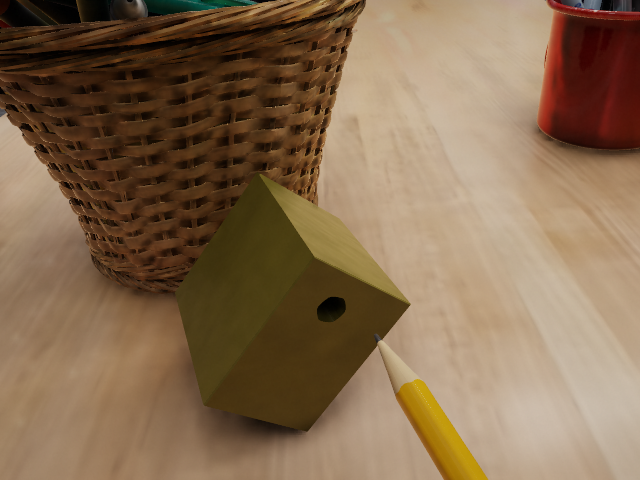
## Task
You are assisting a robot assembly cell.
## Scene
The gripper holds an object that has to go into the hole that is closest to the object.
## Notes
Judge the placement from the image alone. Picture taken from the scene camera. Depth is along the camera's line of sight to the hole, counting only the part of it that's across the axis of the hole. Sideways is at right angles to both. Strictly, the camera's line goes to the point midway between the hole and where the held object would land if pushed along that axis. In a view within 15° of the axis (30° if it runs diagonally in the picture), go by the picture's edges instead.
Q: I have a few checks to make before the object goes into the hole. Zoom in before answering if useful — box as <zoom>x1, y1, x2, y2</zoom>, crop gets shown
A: <zoom>220, 170, 490, 440</zoom>
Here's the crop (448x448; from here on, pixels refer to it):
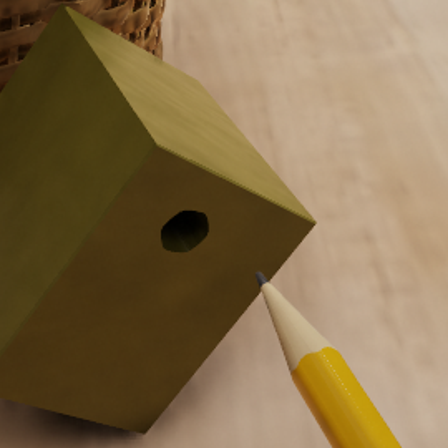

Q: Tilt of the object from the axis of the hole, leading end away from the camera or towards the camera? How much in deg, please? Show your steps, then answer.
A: If it were straight, the object would be seen about 48° from end-on
It's seen about 55° from end-on
Its tail end leans 55 - 48 = 7° away from the camera, so its leading end points towards the camera
Answer: towards, 7 degrees

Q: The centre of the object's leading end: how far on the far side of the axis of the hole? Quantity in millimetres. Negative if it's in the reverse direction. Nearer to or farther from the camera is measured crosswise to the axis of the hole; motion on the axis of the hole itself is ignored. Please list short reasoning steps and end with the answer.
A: Leading end at (256,271), hole at (184,231)
Gap along the axis ≈ 20.6 mm
Pushed straight in, it lands at (203,195)
Its miss has a component of 19.4 px towards the camera
Scale that way ≈ 4.3 px/mm
Offset = 19.4 / 4.3 = 4.5 mm
Answer: -4.5

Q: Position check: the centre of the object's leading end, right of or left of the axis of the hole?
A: right
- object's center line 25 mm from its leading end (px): (340,406)
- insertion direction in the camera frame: [-0.35, -0.49, 0.80]
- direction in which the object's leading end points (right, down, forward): [-0.37, -0.59, 0.72]
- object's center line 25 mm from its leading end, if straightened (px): (340,392)
